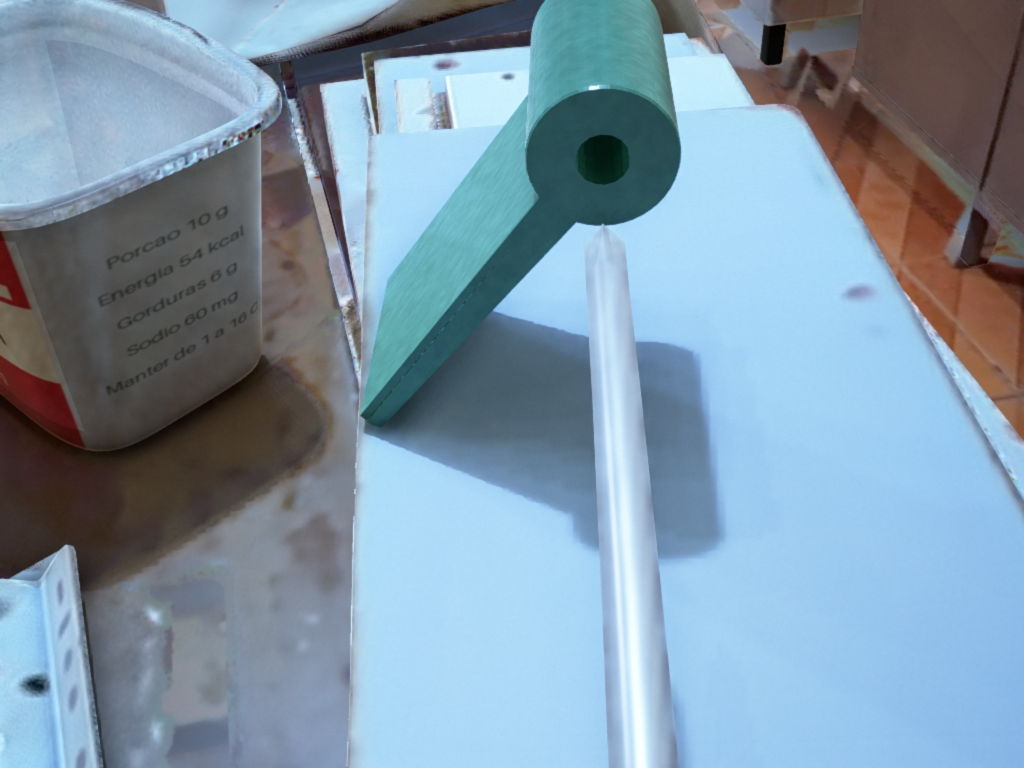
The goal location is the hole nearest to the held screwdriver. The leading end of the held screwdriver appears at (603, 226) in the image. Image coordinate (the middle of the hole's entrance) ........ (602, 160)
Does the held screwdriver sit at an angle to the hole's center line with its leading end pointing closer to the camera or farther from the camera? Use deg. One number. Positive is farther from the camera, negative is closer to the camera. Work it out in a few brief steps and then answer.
Leading end at (603, 226)
50 mm back along its center line: (622, 502)
If it were straight, that would be at (617, 520)
The difference has a component of 17.1 px closer to the camera
At about 7.91 px/mm, that's 17.1 / 7.91 = 2.2 mm
Its tail end leans asin(2.2 / 50) = 3° that way, so its leading end points farther from the camera
=> 3
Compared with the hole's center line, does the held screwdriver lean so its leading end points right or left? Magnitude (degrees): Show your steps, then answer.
Leading end at (603, 226)
50 mm back along its center line: (622, 502)
If it were straight, that would be at (617, 520)
The difference has a component of 6.6 px right
At about 11.23 px/mm, that's 6.6 / 11.23 = 0.6 mm
Its tail end leans asin(0.6 / 50) = 1° that way, so its leading end points left
=> 1° left
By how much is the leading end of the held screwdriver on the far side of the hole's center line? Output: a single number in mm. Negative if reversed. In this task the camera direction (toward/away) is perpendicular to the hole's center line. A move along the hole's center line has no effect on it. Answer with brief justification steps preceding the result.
Leading end at (603, 226), hole at (602, 160)
Gap along the axis ≈ 22.6 mm
Pushed straight in, it lands at (598, 139)
Its miss has a component of 20.8 px closer to the camera
Scale that way ≈ 6.51 px/mm
Offset = 20.8 / 6.51 = 3.2 mm
=> -3.2
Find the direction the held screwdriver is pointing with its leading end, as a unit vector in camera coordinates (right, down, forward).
[0.03, -0.60, 0.80]
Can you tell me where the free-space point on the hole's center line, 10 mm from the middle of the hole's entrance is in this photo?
(604, 196)
